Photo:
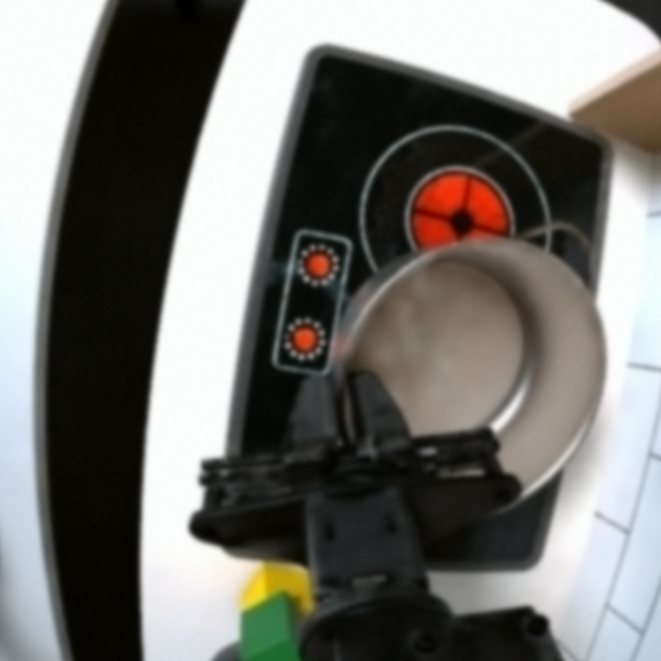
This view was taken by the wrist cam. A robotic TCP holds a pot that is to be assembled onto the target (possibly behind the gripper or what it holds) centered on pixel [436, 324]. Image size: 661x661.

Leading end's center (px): (440,356)
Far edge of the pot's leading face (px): (526,366)
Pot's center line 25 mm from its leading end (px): (460,371)
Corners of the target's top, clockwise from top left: (320,53), (604,145), (530,562), (230,546)
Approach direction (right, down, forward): [-0.28, -0.09, 0.96]
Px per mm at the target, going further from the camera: 1.8
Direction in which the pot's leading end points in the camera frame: [-0.32, -0.29, 0.90]
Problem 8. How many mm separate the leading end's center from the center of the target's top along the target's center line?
Hard to tell from this far: about 2 to 30 mm. A closer look would help.
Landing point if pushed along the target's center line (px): (429,353)
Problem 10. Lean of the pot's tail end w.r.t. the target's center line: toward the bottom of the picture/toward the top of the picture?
Down
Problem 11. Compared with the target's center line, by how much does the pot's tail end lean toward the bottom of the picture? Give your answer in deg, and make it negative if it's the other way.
11
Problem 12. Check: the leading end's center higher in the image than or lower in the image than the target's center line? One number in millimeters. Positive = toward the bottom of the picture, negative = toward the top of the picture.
15.3
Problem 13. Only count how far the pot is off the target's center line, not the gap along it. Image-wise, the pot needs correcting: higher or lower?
Higher
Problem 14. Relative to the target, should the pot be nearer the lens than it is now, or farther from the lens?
Farther
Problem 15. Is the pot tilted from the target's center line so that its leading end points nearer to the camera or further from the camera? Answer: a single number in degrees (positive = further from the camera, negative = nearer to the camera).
-4
